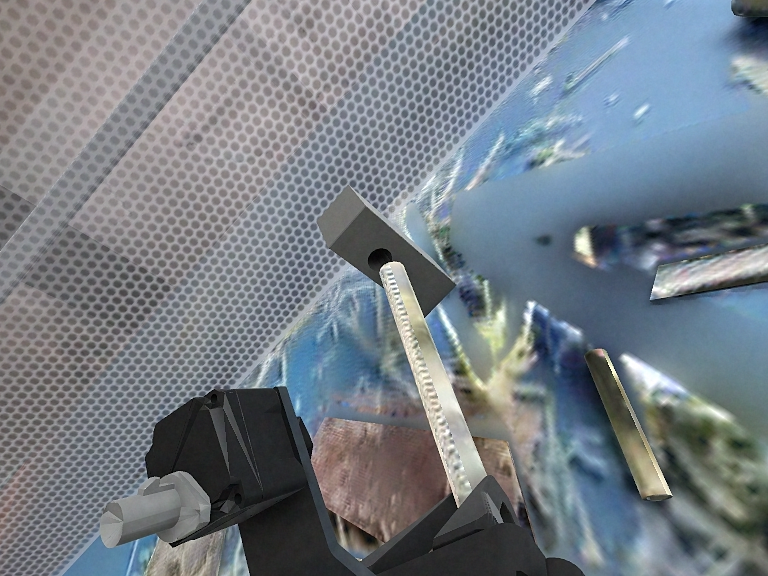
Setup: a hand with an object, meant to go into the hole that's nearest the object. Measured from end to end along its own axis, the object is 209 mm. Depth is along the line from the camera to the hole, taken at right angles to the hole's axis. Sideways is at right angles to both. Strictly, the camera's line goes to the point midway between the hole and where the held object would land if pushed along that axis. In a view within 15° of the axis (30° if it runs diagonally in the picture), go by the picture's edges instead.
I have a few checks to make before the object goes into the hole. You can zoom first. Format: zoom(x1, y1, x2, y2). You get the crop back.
zoom(330, 220, 460, 350)
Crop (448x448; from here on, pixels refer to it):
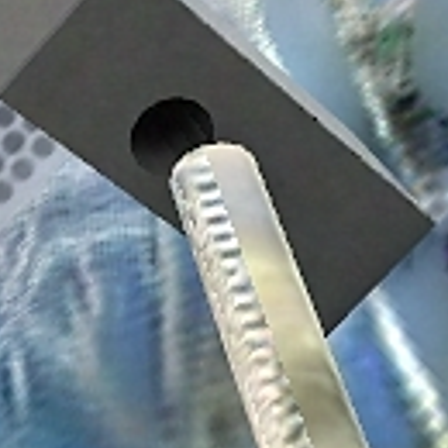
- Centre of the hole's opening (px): (172, 137)
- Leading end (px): (213, 174)
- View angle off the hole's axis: 30.9 deg
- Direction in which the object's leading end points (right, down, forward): [-0.24, -0.72, 0.65]
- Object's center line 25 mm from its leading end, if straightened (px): (254, 233)
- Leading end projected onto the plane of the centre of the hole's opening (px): (179, 126)

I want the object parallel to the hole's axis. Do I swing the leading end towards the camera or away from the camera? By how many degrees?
13.4 deg away

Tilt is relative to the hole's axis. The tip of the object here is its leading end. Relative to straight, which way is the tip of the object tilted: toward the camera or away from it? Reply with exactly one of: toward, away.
toward

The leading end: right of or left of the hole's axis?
Right

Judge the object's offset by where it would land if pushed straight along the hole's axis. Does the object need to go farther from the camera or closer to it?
Farther from the camera, by 1 mm.

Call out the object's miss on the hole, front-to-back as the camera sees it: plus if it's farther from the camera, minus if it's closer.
-1 mm
